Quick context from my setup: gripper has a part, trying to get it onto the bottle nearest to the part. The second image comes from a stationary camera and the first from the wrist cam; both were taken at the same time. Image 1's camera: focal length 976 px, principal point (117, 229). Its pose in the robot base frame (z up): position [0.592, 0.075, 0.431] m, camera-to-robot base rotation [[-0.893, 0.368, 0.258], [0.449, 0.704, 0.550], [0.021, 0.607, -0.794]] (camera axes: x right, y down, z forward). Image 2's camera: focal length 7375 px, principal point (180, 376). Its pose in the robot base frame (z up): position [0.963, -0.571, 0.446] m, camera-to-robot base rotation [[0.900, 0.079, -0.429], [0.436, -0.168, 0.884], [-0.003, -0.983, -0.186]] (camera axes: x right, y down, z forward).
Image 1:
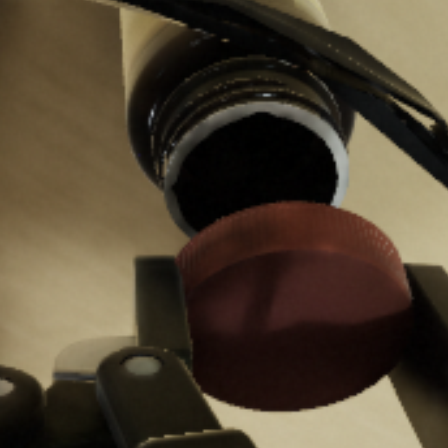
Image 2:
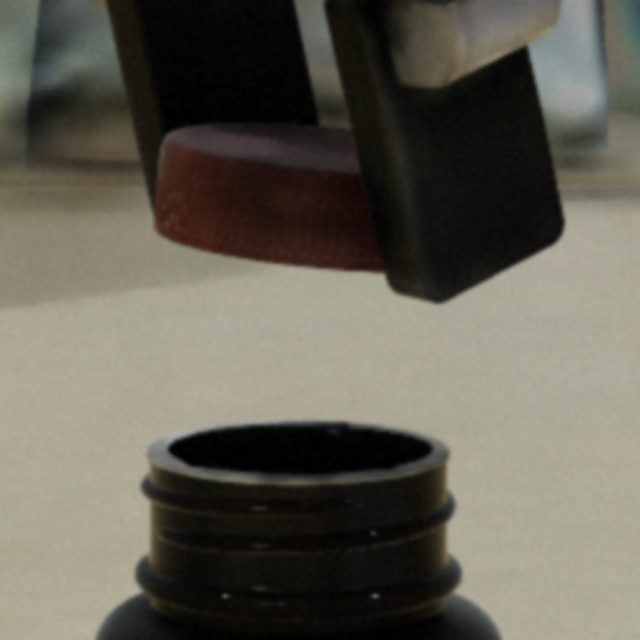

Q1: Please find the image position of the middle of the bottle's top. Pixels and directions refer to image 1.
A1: (256, 185)
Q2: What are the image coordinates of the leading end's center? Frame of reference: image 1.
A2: (282, 291)
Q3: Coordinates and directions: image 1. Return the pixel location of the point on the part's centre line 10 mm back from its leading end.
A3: (289, 334)
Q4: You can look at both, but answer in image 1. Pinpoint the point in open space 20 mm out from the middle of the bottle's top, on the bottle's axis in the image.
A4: (272, 251)
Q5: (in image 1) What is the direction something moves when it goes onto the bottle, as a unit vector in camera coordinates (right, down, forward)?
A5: [-0.02, -0.61, 0.79]
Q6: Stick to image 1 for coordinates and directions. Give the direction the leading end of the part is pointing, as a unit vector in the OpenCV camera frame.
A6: [0.02, -0.67, 0.74]
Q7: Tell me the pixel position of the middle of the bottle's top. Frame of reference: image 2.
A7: (298, 448)
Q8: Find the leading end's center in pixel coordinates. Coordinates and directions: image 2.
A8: (330, 243)
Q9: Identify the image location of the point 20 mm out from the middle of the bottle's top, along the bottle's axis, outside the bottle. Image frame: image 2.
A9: (298, 276)
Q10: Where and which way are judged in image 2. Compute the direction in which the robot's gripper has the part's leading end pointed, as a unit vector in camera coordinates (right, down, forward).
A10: [-0.08, 0.98, 0.16]
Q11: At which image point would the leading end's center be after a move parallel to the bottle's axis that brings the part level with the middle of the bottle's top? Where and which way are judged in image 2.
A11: (330, 439)
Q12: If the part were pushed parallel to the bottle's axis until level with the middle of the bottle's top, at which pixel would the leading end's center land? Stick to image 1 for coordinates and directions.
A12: (264, 212)
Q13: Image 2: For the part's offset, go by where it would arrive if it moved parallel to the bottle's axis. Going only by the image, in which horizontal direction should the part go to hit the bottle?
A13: Leftward
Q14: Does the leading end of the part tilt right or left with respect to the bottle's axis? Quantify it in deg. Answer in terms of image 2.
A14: 4.9° left
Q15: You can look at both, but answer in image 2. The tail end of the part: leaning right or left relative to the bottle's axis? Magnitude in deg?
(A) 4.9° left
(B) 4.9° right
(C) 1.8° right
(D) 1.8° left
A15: B
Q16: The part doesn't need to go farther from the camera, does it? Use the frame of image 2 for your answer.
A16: No, it doesn't.
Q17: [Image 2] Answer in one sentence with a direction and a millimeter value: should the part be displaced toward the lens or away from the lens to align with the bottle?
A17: It should be displaced 5.6 mm toward the lens.
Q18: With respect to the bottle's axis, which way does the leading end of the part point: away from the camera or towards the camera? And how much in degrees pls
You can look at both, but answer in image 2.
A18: 1.3° towards
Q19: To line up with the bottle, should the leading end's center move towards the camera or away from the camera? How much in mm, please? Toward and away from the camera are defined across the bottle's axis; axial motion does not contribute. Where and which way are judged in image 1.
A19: 6.7 mm towards
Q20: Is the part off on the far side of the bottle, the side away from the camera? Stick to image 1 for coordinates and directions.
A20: Yes
